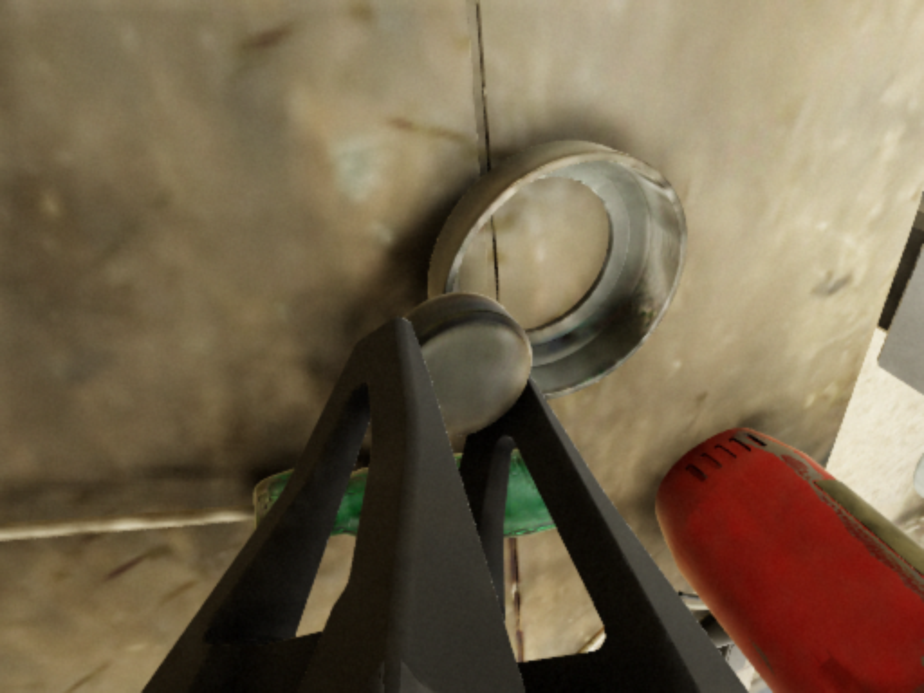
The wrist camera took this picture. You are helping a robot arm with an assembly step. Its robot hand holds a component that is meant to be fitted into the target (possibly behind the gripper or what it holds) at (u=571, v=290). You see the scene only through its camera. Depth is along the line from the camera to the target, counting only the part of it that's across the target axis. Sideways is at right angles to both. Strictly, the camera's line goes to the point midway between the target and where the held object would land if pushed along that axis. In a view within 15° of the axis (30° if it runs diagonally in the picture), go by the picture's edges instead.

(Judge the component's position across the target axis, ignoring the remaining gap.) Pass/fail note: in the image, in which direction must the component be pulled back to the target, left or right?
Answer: Right
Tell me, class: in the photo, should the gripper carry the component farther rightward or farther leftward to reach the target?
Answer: It should carry it farther rightward.
